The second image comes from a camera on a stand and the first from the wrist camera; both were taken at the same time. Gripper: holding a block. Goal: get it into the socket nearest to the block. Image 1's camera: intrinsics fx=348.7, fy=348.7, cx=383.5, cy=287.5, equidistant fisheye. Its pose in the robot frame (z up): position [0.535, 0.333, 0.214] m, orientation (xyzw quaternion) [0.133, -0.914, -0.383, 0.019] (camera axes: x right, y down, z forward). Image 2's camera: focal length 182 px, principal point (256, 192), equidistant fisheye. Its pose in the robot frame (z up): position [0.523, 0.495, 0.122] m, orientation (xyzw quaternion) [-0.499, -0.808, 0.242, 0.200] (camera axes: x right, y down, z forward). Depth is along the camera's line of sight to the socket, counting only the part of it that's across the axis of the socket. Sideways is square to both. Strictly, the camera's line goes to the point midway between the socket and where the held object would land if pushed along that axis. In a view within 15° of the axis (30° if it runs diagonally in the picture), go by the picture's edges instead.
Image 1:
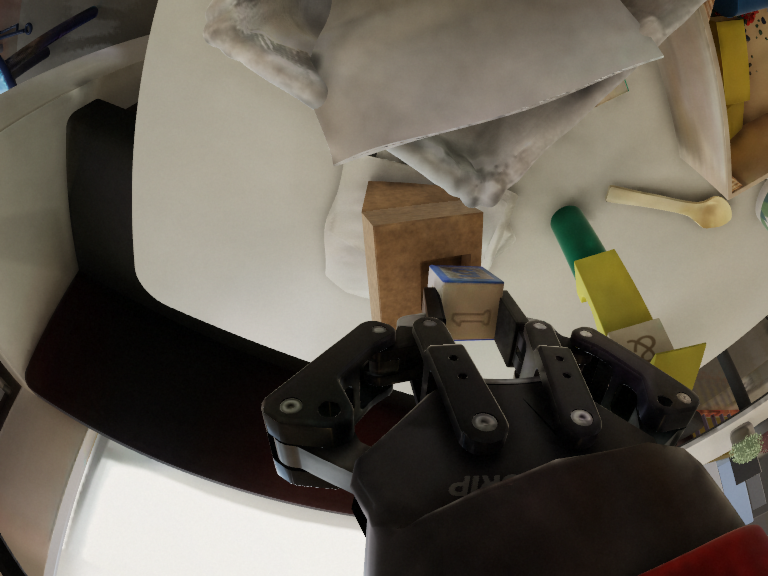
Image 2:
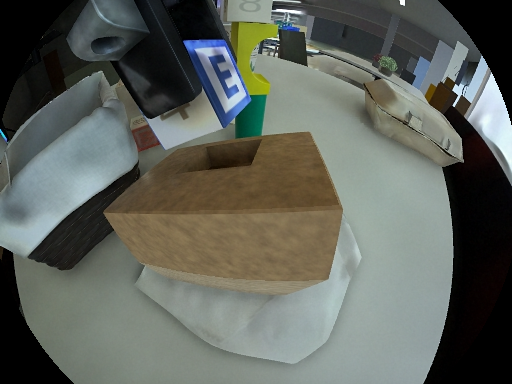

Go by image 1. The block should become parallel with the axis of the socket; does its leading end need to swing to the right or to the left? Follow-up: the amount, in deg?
0.6 degrees left

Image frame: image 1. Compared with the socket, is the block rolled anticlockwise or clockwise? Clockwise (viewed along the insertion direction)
clockwise

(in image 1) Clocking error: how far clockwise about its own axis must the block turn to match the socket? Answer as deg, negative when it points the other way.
-8.1

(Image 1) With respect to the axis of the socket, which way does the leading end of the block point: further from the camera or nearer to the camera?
further

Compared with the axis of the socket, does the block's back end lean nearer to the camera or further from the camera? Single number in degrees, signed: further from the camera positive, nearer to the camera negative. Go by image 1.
-13.8

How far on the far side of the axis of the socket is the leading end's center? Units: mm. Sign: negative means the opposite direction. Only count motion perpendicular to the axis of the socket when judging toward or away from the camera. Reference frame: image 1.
-2.4

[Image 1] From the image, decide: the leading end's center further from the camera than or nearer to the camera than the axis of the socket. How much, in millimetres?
2.4 mm nearer

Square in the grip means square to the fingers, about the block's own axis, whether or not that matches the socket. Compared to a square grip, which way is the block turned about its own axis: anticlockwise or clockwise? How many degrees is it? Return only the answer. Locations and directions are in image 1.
0.8 degrees clockwise
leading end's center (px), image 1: (453, 292)
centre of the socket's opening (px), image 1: (446, 282)
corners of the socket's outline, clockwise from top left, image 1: (420, 261), (471, 253), (468, 300), (421, 310)
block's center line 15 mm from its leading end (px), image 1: (461, 301)
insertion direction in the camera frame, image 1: [-0.26, -0.44, 0.86]
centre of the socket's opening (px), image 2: (222, 153)
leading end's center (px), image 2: (209, 122)
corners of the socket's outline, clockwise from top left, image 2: (175, 173), (205, 146), (262, 139), (250, 165)
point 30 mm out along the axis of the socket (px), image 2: (206, 85)
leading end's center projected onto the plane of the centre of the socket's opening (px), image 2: (217, 156)
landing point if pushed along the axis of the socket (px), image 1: (442, 280)
